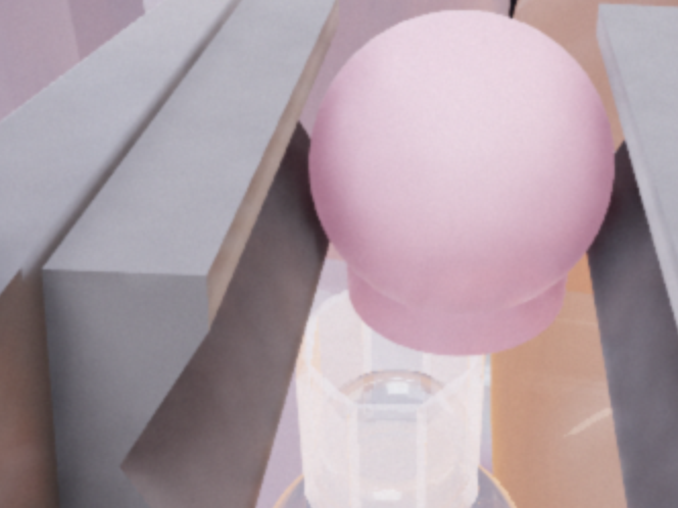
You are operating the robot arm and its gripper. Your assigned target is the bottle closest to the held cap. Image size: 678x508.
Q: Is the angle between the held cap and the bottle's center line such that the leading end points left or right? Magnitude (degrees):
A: left, 1°
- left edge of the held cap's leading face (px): (347, 284)
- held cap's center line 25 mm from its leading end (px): (468, 34)
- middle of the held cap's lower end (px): (456, 285)
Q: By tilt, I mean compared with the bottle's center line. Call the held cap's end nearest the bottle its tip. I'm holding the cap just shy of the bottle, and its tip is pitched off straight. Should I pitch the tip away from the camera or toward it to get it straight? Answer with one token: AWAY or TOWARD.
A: AWAY
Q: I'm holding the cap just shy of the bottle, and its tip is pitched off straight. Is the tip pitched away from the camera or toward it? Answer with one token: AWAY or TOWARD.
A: TOWARD
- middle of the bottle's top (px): (393, 341)
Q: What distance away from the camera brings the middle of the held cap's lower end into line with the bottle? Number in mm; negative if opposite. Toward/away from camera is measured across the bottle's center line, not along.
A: 3
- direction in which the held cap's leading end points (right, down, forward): [-0.06, 0.86, 0.51]
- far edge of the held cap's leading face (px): (455, 222)
